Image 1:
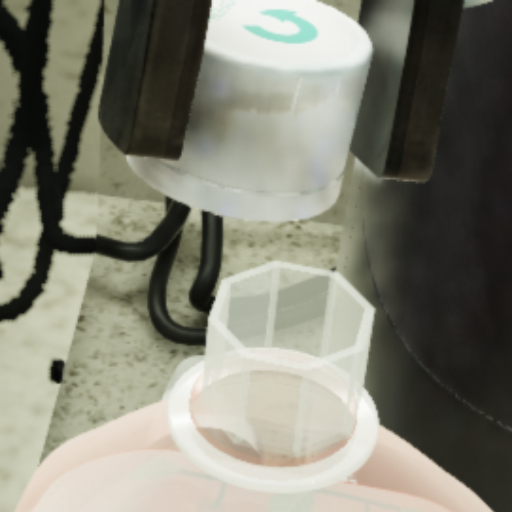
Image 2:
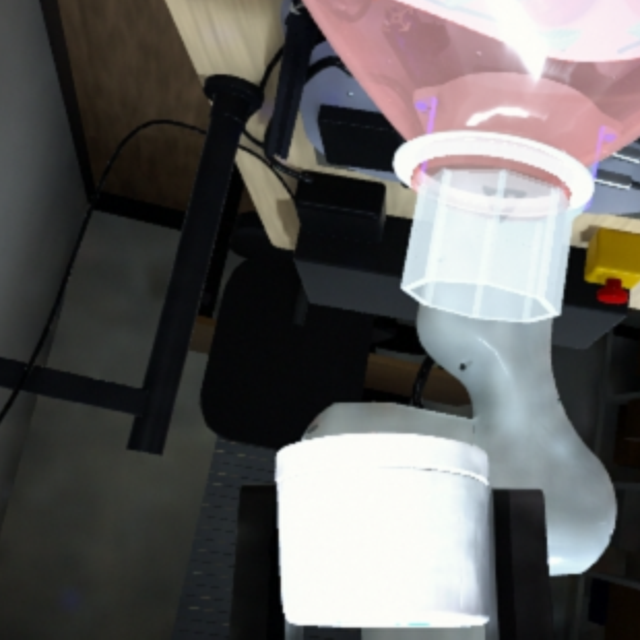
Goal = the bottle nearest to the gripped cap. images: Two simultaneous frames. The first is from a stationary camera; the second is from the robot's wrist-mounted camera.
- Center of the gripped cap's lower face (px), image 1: (231, 171)
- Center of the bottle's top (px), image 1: (292, 314)
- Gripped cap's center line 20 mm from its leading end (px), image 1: (262, 42)
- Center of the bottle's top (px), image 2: (480, 301)
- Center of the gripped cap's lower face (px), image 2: (382, 456)
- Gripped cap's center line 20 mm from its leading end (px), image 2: (380, 600)
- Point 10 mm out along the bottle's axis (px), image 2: (471, 364)
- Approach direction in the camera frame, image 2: [0.17, -0.95, 0.26]
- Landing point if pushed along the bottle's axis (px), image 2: (412, 287)
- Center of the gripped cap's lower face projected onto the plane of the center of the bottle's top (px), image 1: (219, 310)

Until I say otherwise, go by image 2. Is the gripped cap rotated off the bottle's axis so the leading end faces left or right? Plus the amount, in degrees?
Left, 10°

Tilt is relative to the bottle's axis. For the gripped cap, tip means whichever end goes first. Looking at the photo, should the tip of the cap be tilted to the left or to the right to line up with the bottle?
To the right.

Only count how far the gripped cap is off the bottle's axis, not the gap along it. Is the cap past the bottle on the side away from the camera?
No

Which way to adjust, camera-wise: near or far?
Far.

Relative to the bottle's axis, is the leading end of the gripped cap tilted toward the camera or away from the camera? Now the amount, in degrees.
Away, 9°

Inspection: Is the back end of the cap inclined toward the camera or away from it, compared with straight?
The back end is inclined 9° toward the camera.

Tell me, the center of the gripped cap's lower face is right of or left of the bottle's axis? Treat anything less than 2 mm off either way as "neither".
Left

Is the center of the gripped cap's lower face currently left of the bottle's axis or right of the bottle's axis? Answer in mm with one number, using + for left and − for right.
10.9

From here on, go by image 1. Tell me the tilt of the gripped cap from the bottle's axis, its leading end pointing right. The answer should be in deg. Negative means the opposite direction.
-7

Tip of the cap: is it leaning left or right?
Left.

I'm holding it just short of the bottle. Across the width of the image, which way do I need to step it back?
To the right.
